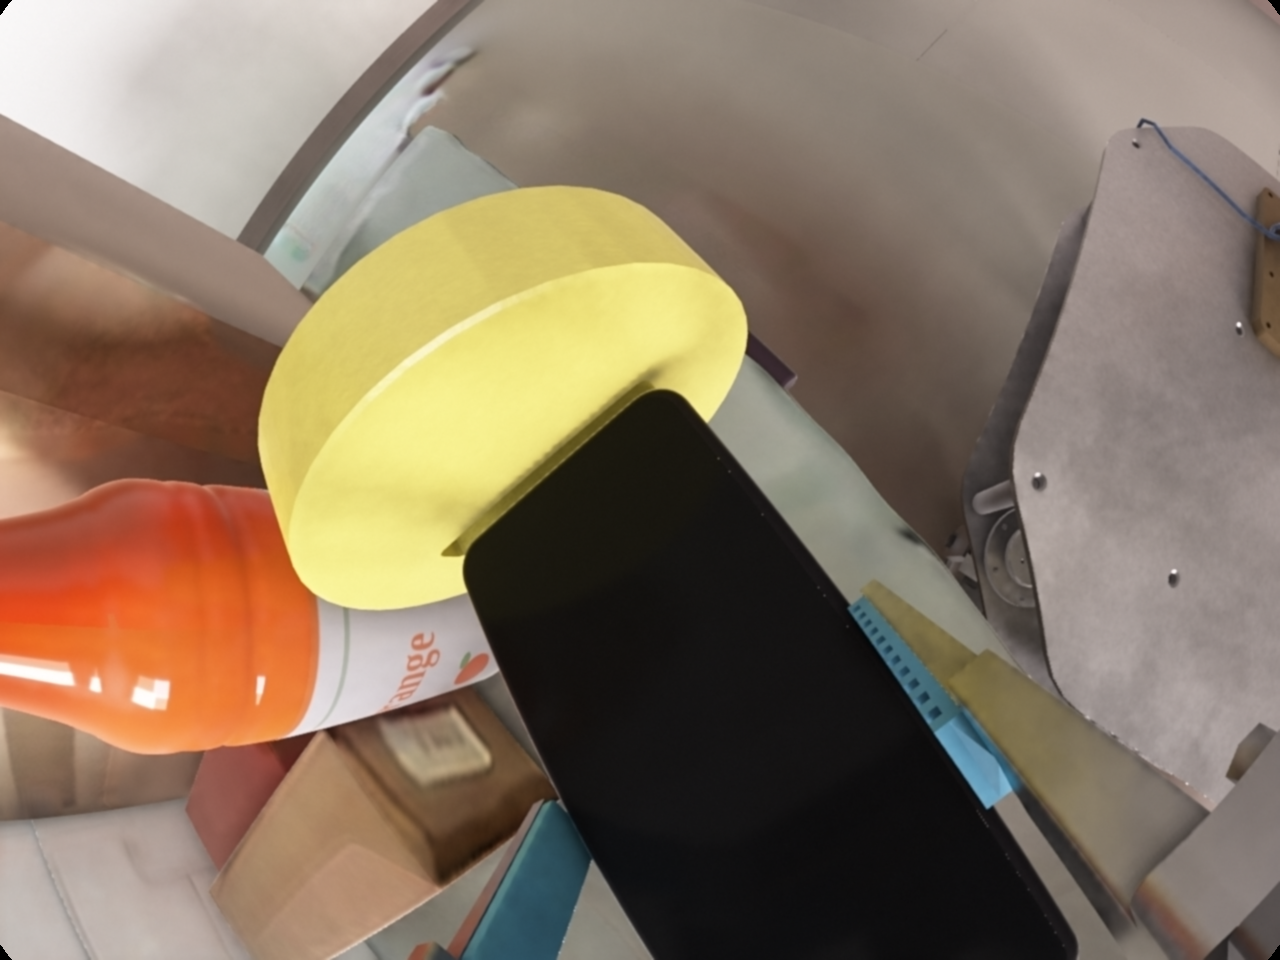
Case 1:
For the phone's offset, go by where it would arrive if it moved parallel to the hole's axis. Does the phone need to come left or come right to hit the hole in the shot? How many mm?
Left, 3.8 mm
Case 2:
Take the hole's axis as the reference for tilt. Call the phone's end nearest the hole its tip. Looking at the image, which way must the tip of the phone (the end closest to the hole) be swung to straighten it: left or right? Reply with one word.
left
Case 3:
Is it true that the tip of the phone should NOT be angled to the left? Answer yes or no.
no
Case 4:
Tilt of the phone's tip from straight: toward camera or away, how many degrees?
Away, 14°
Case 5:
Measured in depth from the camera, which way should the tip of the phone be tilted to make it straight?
Toward the camera
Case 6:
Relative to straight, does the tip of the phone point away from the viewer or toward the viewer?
away
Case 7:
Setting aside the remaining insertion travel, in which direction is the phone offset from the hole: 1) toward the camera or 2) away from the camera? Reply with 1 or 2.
1
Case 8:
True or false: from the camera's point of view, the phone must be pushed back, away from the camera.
True
